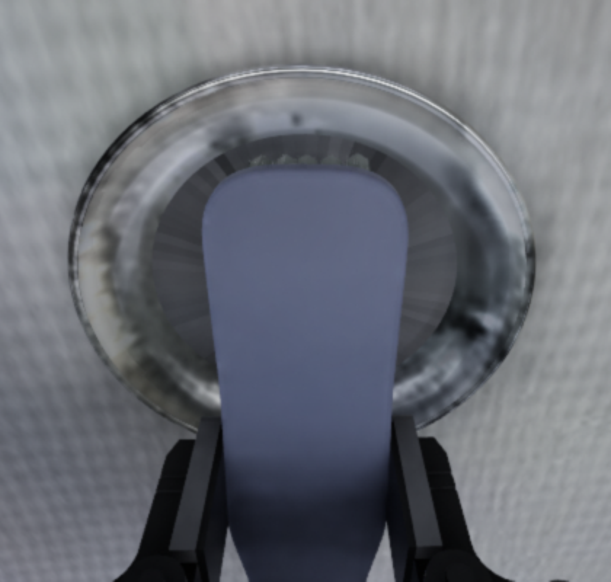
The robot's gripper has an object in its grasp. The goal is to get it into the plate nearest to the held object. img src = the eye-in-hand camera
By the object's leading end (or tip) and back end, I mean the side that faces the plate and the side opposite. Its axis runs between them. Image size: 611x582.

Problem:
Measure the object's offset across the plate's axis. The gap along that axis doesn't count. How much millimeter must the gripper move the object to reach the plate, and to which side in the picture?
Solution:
1 mm to the left

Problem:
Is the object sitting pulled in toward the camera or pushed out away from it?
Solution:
Pulled in toward the camera, 7 mm.

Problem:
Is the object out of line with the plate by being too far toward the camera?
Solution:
Yes

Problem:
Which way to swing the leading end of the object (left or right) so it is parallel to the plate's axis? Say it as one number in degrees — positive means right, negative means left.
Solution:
0

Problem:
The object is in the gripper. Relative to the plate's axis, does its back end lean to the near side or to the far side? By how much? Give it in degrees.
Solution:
8° to the near side

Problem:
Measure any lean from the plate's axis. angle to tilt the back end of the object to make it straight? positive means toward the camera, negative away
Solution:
-8°

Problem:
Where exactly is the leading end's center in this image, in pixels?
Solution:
(309, 323)

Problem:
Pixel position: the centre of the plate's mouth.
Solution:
(305, 306)

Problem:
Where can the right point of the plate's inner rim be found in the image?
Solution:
(520, 307)

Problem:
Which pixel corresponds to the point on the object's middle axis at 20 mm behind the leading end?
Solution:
(308, 366)

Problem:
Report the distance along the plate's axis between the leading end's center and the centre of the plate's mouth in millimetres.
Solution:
18 mm

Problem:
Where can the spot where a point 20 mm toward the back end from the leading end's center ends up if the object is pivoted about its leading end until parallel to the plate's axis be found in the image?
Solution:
(309, 376)

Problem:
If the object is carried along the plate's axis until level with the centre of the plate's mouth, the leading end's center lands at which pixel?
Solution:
(309, 286)
